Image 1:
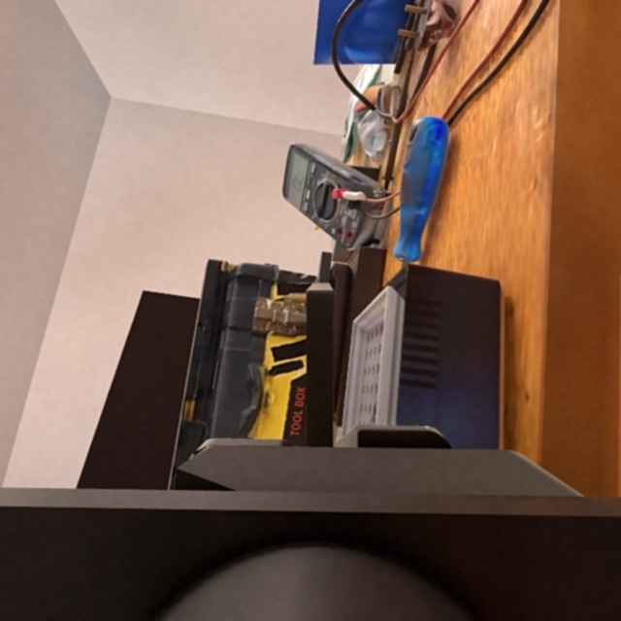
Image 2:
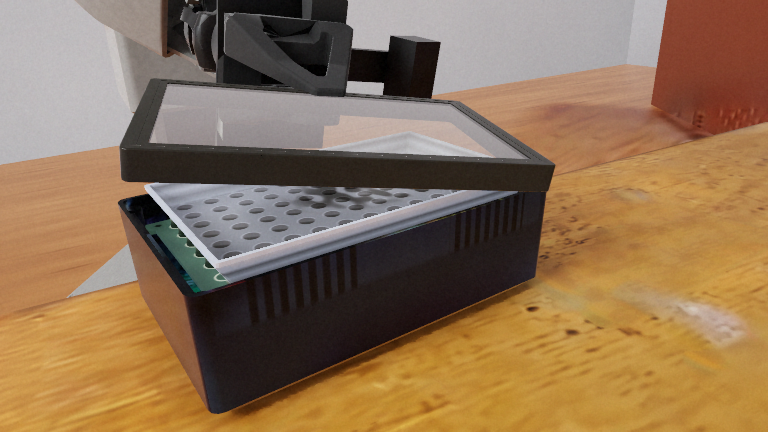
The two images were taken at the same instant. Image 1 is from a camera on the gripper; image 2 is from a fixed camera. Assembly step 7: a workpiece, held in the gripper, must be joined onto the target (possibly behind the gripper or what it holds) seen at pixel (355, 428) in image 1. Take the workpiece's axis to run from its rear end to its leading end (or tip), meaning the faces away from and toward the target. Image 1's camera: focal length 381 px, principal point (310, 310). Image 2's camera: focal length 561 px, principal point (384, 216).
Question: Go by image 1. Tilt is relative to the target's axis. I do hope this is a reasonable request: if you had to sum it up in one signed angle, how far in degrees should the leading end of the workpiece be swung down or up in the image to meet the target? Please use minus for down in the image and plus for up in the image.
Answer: -7°
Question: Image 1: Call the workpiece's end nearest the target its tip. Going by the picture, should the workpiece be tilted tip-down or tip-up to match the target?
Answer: tip-down
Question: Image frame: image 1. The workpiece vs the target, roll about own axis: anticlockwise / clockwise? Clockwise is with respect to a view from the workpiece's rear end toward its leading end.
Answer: clockwise
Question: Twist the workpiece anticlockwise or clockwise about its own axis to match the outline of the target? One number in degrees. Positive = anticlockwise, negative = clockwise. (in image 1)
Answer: 19
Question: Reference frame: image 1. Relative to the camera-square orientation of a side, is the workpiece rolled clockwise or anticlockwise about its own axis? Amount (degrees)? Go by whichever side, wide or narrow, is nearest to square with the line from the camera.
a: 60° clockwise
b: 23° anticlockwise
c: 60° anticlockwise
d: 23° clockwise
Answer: d
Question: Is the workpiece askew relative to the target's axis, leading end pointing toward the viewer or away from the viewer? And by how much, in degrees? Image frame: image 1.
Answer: toward, 7°
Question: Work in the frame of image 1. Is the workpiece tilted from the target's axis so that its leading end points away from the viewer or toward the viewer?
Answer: toward
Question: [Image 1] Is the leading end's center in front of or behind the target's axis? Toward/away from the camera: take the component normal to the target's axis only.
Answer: in front
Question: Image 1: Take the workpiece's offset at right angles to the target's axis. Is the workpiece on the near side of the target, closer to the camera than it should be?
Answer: Yes
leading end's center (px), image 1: (330, 425)
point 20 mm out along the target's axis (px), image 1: (316, 423)
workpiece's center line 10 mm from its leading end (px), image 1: (310, 425)
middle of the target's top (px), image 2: (341, 177)
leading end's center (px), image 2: (333, 143)
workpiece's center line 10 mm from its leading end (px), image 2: (336, 117)
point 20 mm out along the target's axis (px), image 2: (338, 127)
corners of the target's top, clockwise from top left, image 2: (142, 185), (410, 130), (537, 170), (213, 265)
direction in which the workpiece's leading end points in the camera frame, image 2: [-0.13, 0.90, 0.40]
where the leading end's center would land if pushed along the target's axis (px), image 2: (336, 175)
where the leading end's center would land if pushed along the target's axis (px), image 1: (356, 428)
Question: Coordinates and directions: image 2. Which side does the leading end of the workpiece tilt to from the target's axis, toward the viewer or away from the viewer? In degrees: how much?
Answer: away, 2°
